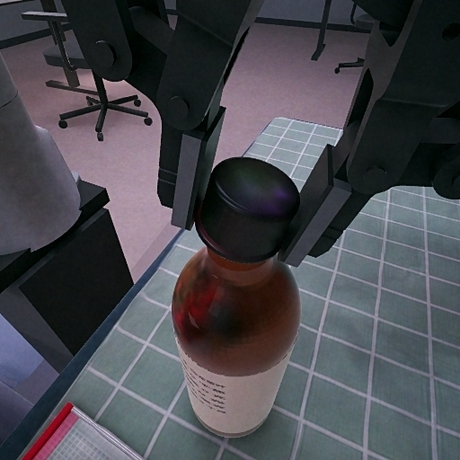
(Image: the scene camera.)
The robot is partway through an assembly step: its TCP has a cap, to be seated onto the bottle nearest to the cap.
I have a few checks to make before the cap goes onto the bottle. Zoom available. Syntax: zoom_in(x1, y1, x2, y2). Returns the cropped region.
zoom_in(110, 130, 300, 320)
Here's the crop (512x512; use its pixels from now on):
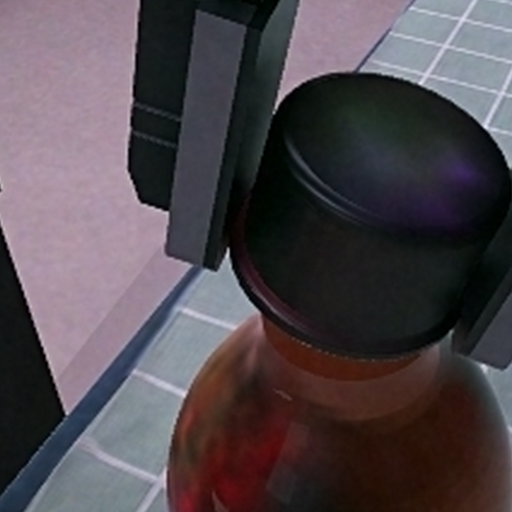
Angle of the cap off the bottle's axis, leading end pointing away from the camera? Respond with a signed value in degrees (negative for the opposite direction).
3
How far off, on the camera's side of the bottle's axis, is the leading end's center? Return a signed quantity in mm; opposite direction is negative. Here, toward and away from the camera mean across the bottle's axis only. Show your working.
Leading end at [348, 260], bottle at [349, 310]
Gap along the axis ≈ 12.5 mm
Pushed straight on, it lands at [345, 322]
Its miss has a component of 11.2 px nearer to the camera
Scale that way ≈ 4.98 px/mm
Offset = 11.2 / 4.98 = 2.2 mm
Final answer: 2.2
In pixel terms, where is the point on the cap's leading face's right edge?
[463, 287]
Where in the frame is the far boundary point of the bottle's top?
[352, 250]
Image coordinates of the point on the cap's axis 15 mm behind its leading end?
[382, 180]
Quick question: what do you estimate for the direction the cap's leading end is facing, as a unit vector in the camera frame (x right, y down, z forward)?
[-0.26, 0.65, 0.72]
